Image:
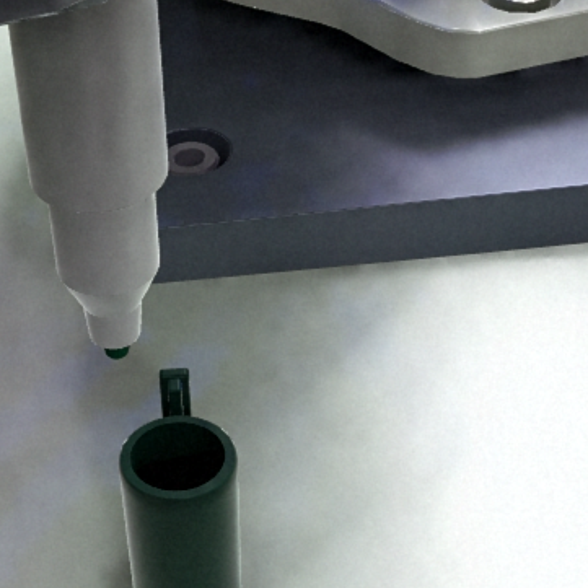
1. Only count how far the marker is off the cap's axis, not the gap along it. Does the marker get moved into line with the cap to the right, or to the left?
right
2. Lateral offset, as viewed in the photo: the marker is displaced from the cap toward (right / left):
Left
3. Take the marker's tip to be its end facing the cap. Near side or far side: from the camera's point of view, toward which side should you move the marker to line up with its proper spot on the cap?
Near side
